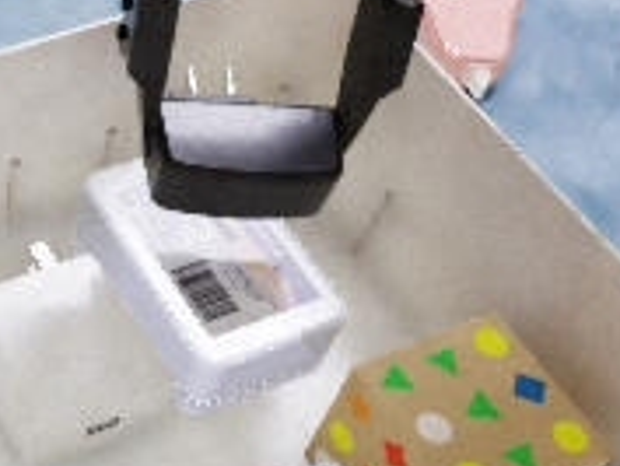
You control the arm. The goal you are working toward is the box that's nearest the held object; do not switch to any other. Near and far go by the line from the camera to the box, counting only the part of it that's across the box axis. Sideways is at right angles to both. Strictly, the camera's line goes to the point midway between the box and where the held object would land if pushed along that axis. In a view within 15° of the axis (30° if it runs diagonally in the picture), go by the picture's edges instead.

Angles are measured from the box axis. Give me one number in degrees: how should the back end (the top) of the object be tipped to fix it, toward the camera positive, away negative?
-4°

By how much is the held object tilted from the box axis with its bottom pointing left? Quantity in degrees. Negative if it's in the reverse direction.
2

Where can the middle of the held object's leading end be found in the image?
[232, 182]

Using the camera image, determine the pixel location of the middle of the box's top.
[212, 243]

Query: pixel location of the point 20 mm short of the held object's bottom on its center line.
[248, 145]

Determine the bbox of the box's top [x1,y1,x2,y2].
[75, 131, 359, 372]

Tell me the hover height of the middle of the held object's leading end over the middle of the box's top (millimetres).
31 mm

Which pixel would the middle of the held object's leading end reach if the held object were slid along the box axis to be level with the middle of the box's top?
[210, 241]

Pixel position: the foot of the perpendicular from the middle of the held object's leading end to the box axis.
[234, 183]

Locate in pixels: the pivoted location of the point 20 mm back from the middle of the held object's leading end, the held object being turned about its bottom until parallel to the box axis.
[247, 141]
